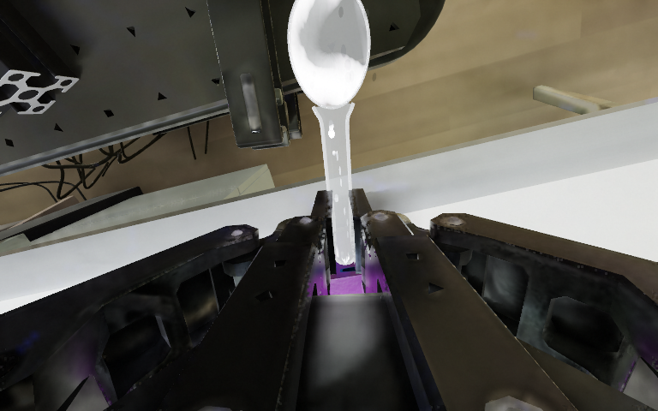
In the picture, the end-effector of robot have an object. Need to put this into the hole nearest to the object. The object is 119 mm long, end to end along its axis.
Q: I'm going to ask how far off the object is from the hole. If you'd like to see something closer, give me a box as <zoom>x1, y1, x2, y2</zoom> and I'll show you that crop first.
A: <zoom>310, 200, 410, 300</zoom>
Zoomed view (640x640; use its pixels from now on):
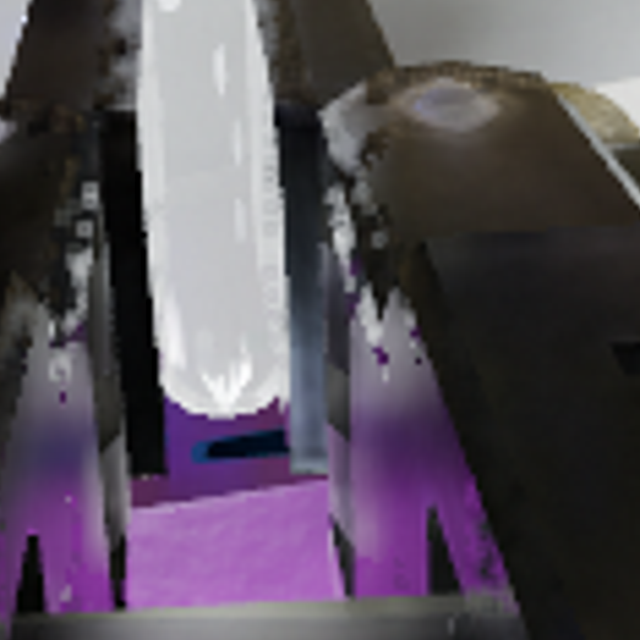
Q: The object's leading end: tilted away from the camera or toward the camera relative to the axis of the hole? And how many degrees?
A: 14.5° away
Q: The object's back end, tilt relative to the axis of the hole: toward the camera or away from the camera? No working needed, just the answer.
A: toward
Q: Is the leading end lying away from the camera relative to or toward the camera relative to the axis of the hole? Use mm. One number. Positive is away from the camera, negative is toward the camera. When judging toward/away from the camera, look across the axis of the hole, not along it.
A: -2
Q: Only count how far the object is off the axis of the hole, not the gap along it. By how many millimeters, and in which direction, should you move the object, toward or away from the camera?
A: 2 mm away from the camera
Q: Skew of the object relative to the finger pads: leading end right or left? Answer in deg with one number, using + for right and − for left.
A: 1.2
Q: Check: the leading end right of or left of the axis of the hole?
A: left
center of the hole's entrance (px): [273, 443]
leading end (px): [227, 409]
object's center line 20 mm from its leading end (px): [213, 230]
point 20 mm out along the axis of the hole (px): [235, 240]
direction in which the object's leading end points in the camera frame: [0.09, 0.82, 0.56]
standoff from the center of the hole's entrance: 5 mm
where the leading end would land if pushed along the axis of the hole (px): [237, 461]
